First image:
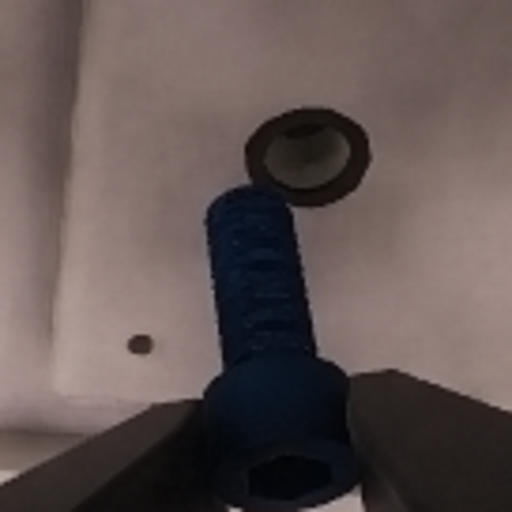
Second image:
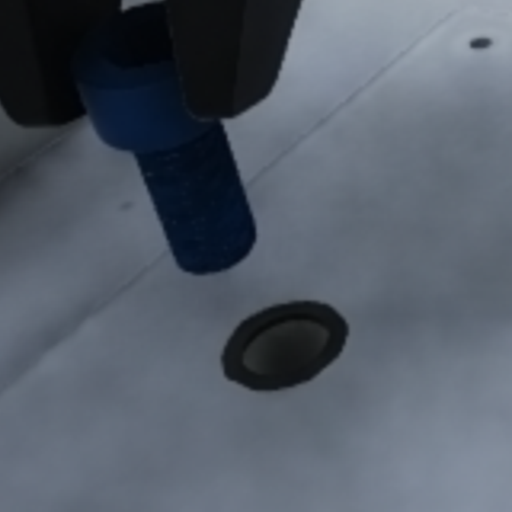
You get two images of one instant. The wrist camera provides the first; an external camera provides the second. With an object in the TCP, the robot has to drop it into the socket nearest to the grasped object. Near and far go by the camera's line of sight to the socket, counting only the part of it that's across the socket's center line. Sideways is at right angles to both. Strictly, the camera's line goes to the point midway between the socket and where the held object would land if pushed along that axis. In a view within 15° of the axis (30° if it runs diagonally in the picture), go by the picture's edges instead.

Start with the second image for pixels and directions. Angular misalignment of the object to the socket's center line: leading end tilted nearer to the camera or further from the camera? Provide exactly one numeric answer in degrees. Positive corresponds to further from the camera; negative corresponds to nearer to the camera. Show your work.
Leading end at [217, 245]
20 mm back along its center line: [167, 105]
If it were straight, that would be at [179, 81]
The difference has a component of 17.0 px nearer to the camera
At about 4.98 px/mm, that's 17.0 / 4.98 = 3.4 mm
Its tail end leans asin(3.4 / 20) = 10° that way, so its leading end points further from the camera
=> 10
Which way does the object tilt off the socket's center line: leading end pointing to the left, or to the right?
right
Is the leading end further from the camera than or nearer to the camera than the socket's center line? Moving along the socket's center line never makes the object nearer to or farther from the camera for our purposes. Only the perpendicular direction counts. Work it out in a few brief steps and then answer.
The second image: leading end at [217, 245], socket at [285, 343]
The first image: leading end at [248, 214], socket at [307, 159]
Let g be the gap along the axis, d the offset away from the second image's camera, and s the offset to the right in the second image
s ≈ -4.4 mm
In the second image it looks 11.6 mm out along the axis: 0.76 g + 0.64 d + 0.01 s = 11.6
In the first image it looks 4.1 mm out along the axis: 0.6 g - 0.71 d - 0.38 s = 4.1
Solving: g = 10.6 mm, d = 5.6 mm
=> further
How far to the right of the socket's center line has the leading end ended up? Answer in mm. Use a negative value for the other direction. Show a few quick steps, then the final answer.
Leading end at [217, 245], socket at [285, 343]
Gap along the axis ≈ 10.6 mm
Pushed straight in, it lands at [235, 324]
Its miss has a component of 44.7 px to the left
Scale that way ≈ 10.27 px/mm
Offset = 44.7 / 10.27 = 4.4 mm
=> -4.4
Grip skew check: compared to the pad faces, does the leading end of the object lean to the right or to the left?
left
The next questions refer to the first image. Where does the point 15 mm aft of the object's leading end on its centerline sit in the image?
[268, 345]
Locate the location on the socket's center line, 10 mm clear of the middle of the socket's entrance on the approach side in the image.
[318, 221]
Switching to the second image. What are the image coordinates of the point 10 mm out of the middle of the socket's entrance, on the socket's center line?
[269, 267]
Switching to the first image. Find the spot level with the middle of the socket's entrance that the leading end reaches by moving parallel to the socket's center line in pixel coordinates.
[241, 149]
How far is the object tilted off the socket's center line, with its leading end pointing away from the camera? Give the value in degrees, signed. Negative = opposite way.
-11
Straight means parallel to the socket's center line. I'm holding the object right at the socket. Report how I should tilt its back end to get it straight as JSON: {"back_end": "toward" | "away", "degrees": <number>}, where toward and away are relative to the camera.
{"back_end": "toward", "degrees": 11}
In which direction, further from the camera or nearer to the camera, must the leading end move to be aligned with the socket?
further
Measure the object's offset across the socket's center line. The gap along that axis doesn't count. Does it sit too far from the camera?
No.
